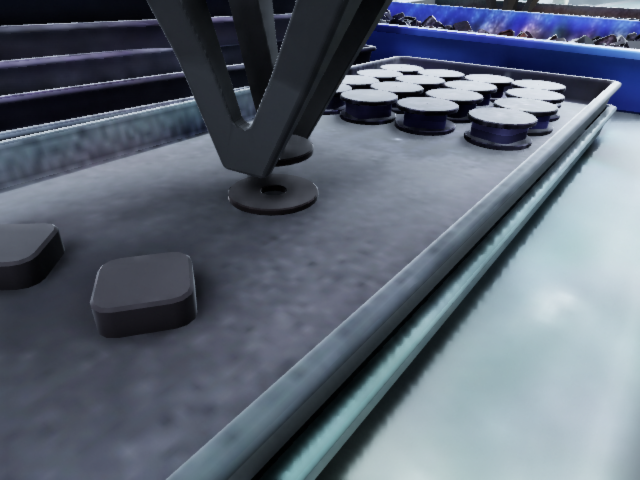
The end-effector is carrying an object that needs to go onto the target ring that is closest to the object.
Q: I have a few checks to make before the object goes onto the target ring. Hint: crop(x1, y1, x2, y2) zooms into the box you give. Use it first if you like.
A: crop(190, 80, 370, 260)
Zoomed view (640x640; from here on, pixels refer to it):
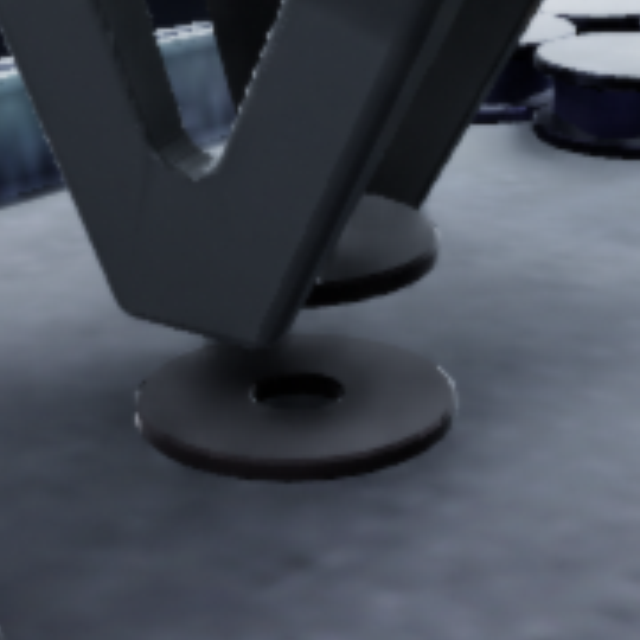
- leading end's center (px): [278, 254]
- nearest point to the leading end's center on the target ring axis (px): [292, 273]
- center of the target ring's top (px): [296, 390]
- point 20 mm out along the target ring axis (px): [288, 174]
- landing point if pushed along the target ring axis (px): [283, 368]

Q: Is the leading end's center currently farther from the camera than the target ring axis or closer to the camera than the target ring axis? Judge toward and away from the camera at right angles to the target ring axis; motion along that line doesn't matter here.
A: farther

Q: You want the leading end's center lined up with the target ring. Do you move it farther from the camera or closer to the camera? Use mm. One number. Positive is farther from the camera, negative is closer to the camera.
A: -5
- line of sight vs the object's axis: 71 degrees
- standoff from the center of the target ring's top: 11 mm
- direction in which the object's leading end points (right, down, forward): [-0.03, 0.87, 0.49]
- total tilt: 0 degrees
